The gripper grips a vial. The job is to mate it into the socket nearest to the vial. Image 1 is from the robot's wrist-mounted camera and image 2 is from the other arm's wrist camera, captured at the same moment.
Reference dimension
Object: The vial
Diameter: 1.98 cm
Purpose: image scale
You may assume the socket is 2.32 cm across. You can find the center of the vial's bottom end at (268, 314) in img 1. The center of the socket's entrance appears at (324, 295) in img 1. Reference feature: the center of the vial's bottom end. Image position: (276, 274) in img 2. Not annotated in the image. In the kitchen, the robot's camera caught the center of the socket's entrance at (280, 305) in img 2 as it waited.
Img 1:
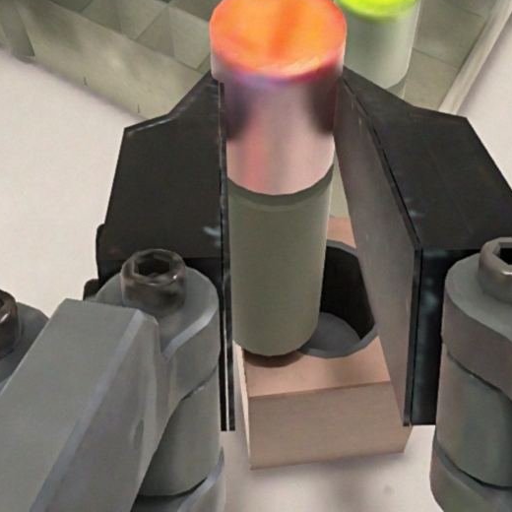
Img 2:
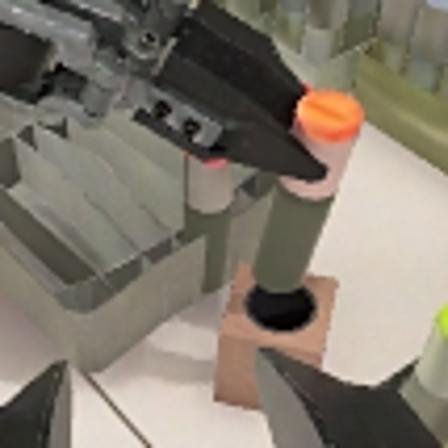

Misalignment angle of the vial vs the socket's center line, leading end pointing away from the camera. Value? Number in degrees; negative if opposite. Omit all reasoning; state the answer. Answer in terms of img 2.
2
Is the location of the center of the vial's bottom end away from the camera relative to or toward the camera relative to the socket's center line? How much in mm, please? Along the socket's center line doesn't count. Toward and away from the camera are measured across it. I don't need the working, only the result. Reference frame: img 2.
away, 12.4 mm
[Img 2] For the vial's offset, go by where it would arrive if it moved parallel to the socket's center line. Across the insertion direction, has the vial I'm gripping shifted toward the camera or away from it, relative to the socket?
It has shifted away from the camera.
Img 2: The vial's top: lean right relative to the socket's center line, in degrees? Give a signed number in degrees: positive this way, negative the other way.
6
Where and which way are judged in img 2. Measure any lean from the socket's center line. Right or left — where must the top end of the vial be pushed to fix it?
It must be pushed to the left.
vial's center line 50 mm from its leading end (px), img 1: (274, 150)
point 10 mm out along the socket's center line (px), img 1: (326, 273)
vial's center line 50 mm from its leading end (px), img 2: (308, 178)
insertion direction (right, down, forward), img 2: [0.09, 0.61, 0.79]
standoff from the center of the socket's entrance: 2.6 mm
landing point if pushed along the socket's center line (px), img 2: (276, 279)
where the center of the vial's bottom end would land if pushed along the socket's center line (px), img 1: (268, 320)
